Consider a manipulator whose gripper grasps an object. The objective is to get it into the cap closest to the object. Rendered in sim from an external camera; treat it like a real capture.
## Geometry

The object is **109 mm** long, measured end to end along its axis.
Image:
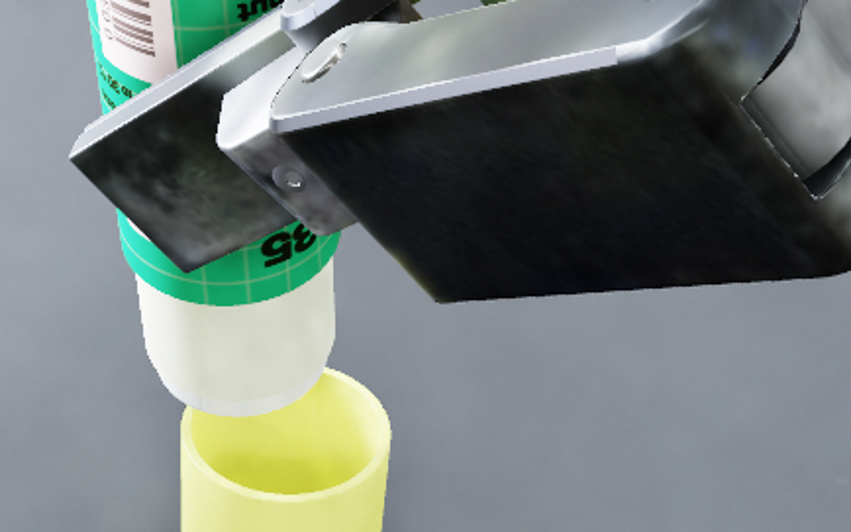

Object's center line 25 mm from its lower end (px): [230, 227]
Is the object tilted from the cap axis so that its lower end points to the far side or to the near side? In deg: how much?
6° to the far side
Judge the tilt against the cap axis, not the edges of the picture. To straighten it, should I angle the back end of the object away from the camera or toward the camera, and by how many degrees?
Away from the camera, 6 degrees
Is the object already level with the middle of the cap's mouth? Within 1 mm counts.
No
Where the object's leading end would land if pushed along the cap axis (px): [241, 403]
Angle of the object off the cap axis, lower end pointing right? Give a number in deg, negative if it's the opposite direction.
4
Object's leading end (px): [242, 356]
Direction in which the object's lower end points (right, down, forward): [0.04, 0.68, 0.73]
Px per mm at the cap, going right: 6.9
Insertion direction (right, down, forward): [-0.04, 0.75, 0.66]
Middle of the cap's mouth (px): [286, 428]
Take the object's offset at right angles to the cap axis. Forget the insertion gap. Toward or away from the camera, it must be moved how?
Toward the camera
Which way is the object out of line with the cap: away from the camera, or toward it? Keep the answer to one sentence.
It is out of line away from the camera.
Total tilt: 7°
